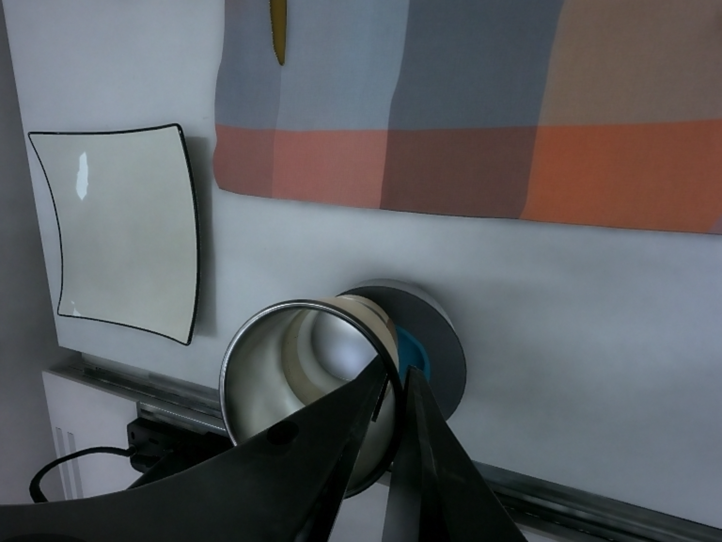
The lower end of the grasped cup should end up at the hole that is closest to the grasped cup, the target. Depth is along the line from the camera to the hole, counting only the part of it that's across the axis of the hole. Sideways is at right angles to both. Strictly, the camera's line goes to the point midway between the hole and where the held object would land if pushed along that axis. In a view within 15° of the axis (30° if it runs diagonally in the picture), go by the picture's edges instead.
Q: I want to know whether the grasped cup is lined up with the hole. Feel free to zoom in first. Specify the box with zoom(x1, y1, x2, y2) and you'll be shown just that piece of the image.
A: zoom(220, 220, 480, 480)
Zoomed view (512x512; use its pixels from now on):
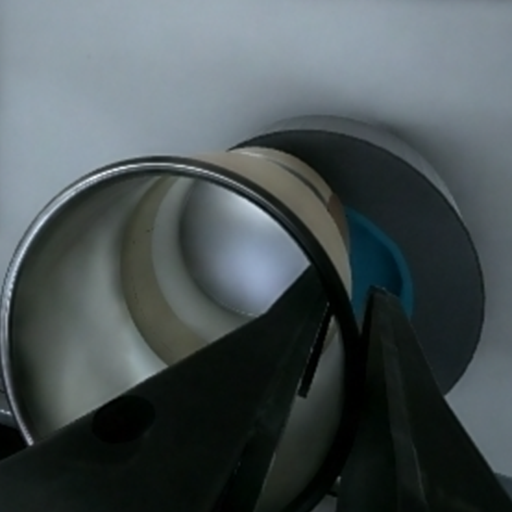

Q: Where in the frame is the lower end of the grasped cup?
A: (259, 233)

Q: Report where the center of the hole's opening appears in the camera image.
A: (310, 288)

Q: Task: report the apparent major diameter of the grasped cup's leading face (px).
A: 171

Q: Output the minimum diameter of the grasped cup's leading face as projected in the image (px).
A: 158

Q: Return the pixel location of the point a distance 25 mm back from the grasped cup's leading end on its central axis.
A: (240, 256)

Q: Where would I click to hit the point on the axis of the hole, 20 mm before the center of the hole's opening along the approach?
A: (301, 320)

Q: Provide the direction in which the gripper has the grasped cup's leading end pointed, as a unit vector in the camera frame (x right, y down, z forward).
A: [0.20, 0.01, 0.98]

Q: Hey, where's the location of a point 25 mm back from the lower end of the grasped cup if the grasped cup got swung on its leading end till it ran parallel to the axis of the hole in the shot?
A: (238, 266)

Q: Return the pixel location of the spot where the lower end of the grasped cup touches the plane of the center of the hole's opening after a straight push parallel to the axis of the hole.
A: (262, 227)

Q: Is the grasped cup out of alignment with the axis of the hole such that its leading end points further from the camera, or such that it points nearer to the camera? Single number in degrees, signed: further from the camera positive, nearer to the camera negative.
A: 8

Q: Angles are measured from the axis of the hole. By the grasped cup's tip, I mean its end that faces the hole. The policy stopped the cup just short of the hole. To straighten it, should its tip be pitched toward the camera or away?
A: Its tip should be pitched toward the camera.

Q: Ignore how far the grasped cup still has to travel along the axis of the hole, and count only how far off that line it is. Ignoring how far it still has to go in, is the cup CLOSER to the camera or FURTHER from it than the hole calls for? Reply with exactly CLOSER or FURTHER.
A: CLOSER

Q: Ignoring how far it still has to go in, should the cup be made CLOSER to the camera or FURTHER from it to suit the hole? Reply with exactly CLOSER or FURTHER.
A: FURTHER
